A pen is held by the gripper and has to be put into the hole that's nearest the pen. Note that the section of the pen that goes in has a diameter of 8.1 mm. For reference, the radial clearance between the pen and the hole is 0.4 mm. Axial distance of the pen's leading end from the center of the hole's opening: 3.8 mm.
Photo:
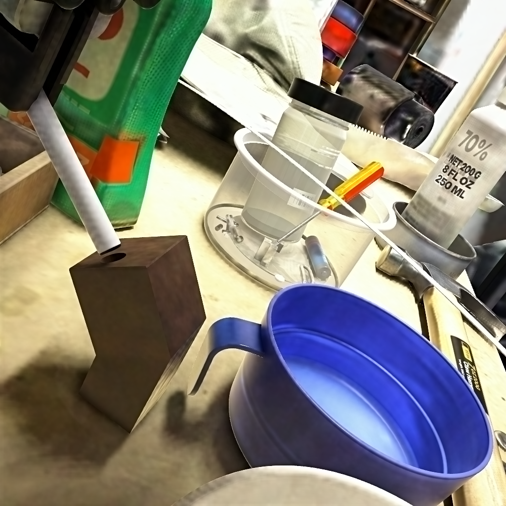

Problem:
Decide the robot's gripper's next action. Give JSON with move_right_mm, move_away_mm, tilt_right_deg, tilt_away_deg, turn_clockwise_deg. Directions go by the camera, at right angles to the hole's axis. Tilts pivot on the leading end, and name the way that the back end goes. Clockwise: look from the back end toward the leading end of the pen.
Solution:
{"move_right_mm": 0.1, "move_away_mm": 4.6, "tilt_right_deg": 11, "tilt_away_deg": -16, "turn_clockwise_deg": 0}
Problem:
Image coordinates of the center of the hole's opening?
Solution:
(113, 257)
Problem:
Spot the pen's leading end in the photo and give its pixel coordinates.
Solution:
(111, 251)
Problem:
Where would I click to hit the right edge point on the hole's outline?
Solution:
(126, 254)
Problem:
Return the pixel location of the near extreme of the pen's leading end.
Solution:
(110, 251)
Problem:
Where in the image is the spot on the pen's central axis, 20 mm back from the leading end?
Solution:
(84, 197)
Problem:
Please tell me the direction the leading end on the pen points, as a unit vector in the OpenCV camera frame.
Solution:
[0.43, 0.90, 0.12]
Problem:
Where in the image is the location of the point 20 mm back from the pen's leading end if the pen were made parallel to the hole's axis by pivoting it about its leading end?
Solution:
(95, 194)
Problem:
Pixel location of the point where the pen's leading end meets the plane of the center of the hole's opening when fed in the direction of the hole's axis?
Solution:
(114, 261)
